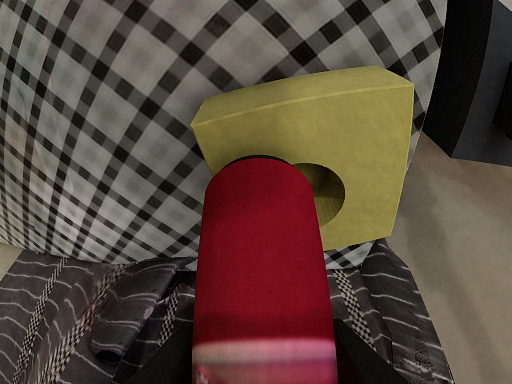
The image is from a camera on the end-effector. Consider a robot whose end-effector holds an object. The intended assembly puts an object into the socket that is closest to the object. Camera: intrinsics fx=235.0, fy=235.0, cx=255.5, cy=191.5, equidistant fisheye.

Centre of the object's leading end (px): (258, 192)
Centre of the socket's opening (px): (299, 203)
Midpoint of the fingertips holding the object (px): (258, 332)
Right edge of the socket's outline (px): (345, 197)
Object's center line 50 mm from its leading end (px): (261, 288)
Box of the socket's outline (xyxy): [251, 163, 345, 233]
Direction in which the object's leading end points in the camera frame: [-0.02, -0.67, 0.75]
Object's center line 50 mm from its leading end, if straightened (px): (260, 287)
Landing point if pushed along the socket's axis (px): (258, 188)

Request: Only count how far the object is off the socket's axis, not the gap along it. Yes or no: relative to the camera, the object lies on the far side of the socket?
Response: No

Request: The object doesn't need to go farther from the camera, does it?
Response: Yes, it does.

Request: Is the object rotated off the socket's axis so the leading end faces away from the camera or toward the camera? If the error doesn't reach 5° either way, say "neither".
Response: neither

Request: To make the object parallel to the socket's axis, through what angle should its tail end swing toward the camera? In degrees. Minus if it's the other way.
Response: +1

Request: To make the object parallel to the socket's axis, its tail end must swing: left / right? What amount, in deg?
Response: 0°
